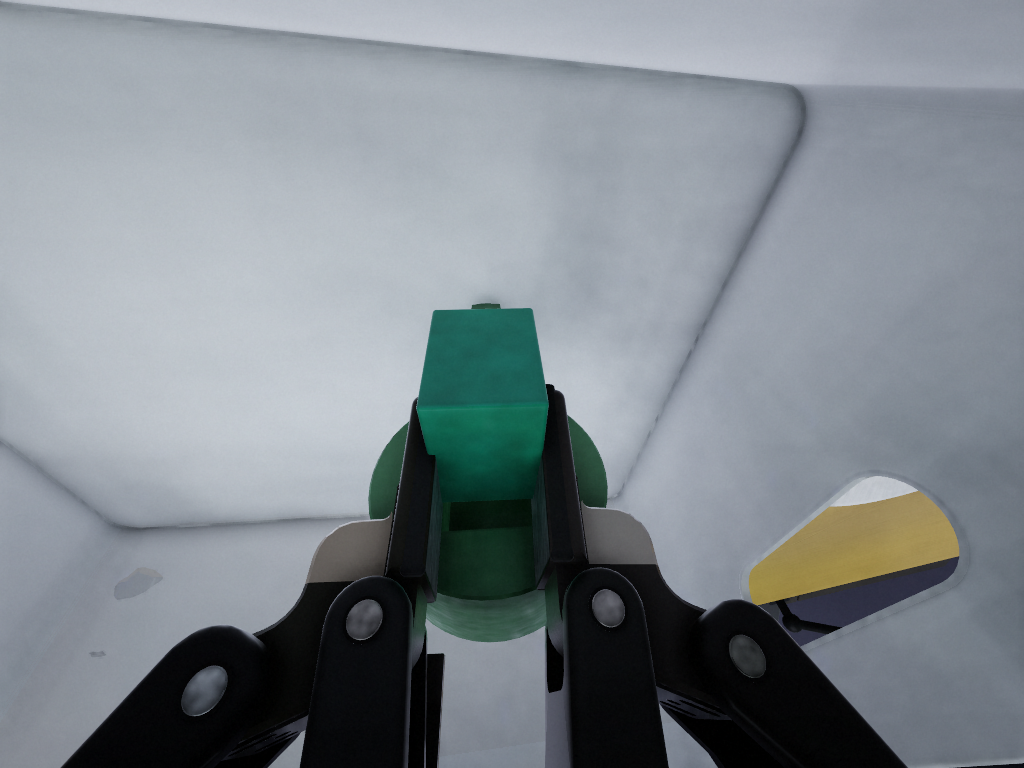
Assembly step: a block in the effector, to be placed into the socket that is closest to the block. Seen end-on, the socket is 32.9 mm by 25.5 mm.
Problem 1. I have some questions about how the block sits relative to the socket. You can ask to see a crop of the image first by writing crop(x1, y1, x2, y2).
crop(350, 290, 690, 630)
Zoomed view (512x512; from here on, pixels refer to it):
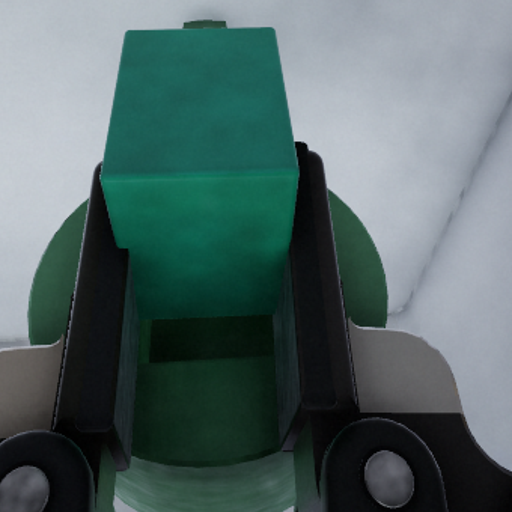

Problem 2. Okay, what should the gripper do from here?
It's lined up and straight, so push it straight in.
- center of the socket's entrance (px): (209, 272)
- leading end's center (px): (208, 237)
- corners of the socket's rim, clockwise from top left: (145, 206), (270, 200), (290, 354), (131, 364)
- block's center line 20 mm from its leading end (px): (203, 156)
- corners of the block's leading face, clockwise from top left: (147, 175), (266, 171), (283, 315), (134, 322)
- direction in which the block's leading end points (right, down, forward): [-0.01, 0.72, 0.70]
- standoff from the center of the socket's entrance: 0.009 m
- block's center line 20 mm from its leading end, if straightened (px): (201, 154)
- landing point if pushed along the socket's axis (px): (210, 268)
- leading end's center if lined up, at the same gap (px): (207, 241)
